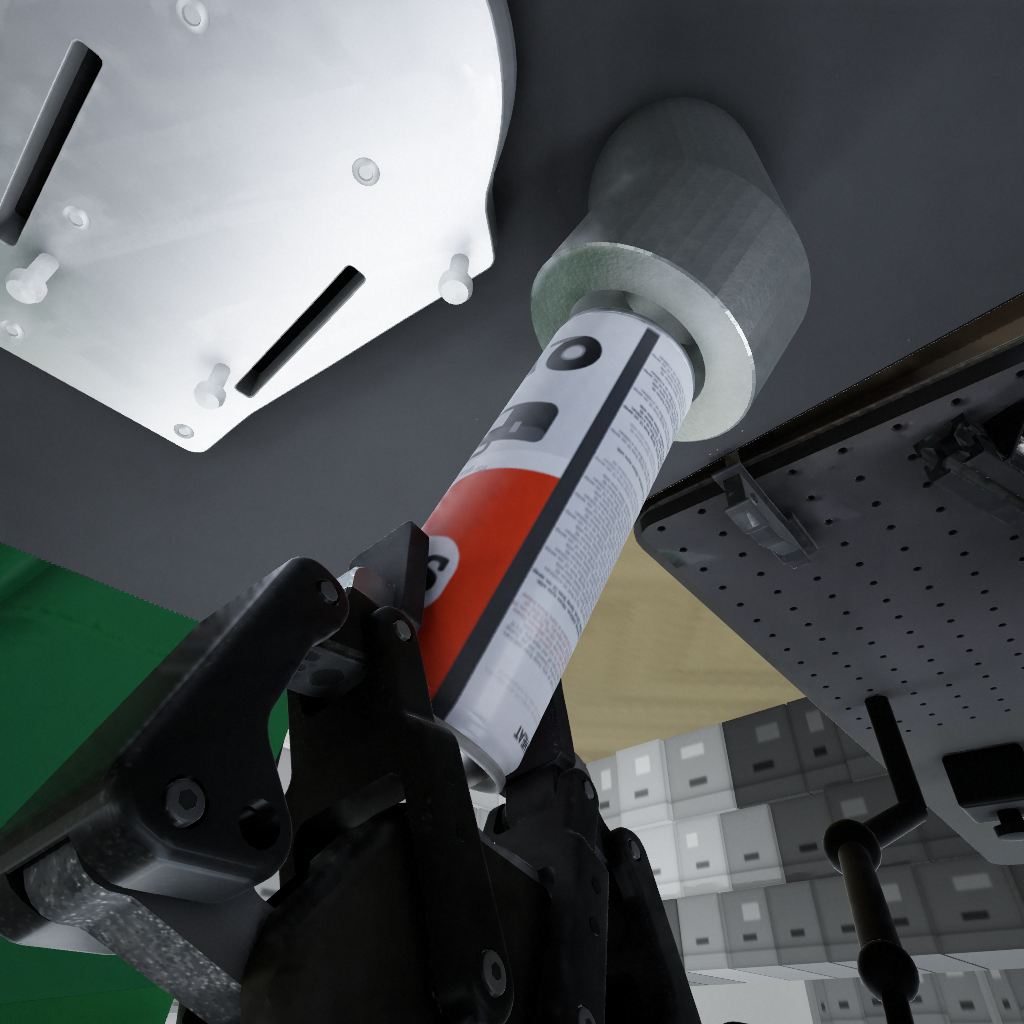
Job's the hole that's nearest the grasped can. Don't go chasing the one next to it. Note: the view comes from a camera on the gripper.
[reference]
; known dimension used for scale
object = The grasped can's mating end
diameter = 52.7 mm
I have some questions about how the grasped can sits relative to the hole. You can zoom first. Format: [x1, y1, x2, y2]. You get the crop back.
[170, 150, 760, 740]
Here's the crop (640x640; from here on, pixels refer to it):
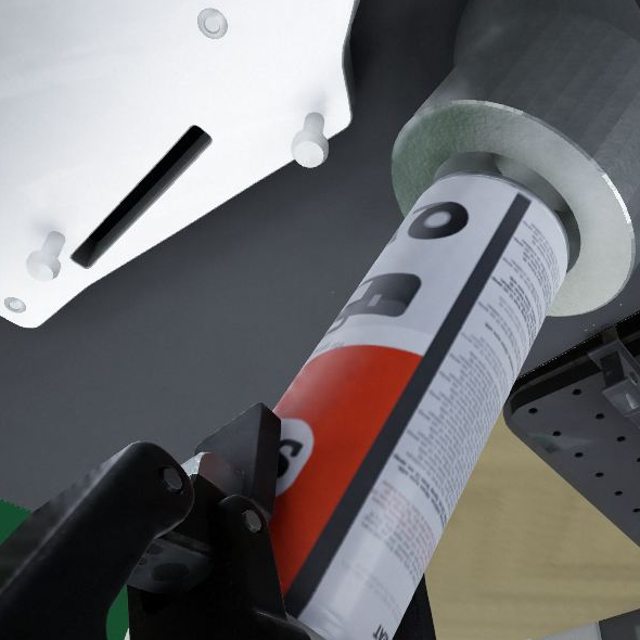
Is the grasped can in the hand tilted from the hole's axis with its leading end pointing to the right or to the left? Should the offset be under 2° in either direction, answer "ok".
Left
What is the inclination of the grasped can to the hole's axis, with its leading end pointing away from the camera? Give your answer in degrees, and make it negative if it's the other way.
9
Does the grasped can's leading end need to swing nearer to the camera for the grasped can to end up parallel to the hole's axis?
Yes
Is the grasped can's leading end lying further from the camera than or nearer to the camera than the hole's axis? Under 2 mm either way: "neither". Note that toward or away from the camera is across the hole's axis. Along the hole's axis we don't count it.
neither
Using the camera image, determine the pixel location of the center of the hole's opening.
(502, 221)
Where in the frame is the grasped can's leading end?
(490, 239)
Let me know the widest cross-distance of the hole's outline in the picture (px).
166
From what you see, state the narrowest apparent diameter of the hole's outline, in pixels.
108
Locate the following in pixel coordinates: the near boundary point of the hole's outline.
(538, 173)
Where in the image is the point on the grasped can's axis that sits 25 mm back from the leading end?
(460, 290)
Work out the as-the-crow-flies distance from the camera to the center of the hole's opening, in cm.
24.5 cm
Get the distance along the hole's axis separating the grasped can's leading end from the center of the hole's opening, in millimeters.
8.0
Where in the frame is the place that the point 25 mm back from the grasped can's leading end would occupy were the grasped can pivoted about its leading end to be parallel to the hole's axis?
(451, 293)
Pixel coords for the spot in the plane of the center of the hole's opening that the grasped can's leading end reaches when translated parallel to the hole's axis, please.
(502, 222)
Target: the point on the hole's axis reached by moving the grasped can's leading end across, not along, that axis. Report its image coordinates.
(490, 238)
